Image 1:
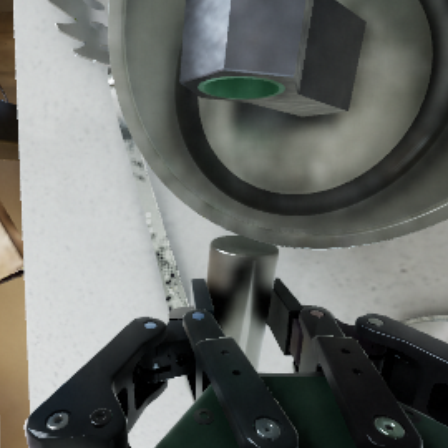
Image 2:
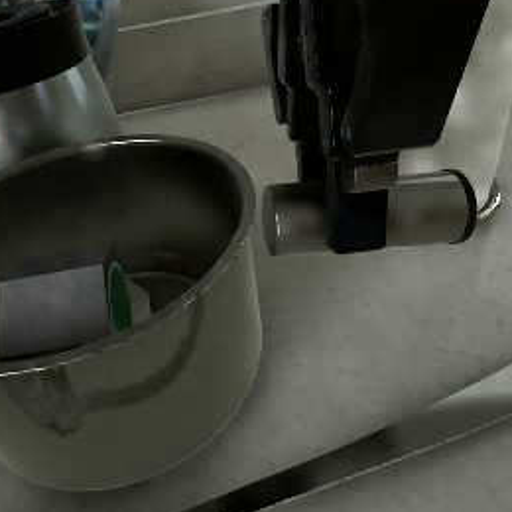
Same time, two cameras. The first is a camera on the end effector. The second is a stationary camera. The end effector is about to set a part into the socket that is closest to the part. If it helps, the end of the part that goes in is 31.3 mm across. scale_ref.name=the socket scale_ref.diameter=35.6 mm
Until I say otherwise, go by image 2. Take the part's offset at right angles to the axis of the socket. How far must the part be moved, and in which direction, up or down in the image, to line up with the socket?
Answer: 26 mm down
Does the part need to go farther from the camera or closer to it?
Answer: Farther from the camera, by 6 mm.
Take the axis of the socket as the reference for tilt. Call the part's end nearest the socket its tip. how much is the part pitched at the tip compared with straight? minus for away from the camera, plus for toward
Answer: +4°
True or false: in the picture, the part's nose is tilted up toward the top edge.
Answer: True
